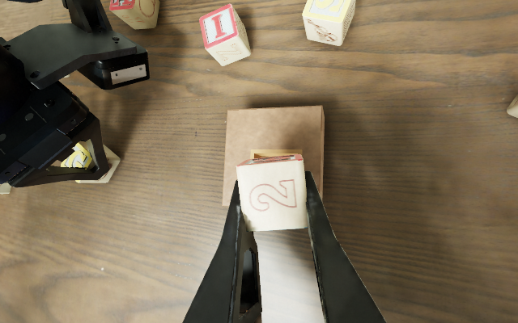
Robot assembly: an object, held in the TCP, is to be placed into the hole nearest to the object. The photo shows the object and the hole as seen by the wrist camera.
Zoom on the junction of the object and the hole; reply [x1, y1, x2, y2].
[240, 120, 370, 250]
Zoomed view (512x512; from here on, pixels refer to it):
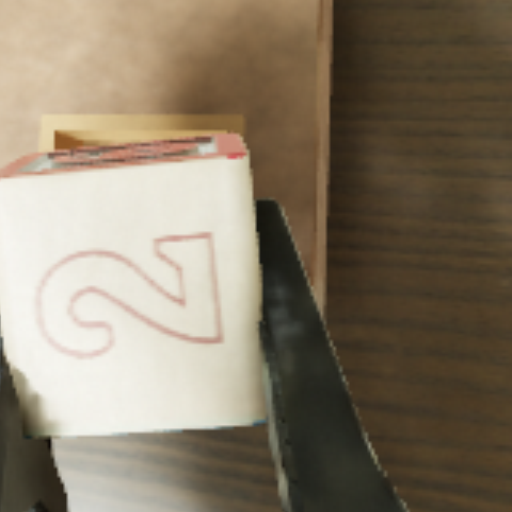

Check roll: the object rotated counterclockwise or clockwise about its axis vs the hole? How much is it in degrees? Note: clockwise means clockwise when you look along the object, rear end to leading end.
Counterclockwise, 7 degrees

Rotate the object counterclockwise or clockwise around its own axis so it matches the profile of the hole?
Clockwise

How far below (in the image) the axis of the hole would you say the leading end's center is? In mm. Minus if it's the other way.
5.2

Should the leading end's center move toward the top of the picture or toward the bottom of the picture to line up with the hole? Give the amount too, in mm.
Up, 5.2 mm

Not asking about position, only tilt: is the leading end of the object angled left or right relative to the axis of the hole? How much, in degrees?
Left, 10 degrees

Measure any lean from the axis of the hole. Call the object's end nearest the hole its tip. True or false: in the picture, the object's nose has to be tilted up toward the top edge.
False

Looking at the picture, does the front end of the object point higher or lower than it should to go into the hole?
higher
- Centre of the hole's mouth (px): (135, 220)
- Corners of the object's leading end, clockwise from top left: (27, 153), (235, 131), (256, 345), (52, 360)
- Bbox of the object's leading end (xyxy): [27, 131, 256, 360]

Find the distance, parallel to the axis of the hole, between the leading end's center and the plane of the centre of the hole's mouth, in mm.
Hard to tell when looking along the axis: roughly 19 to 37 mm. A look from the side would settle it.
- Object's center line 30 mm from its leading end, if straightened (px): (79, 247)
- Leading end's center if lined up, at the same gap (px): (80, 213)
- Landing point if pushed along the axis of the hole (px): (186, 249)
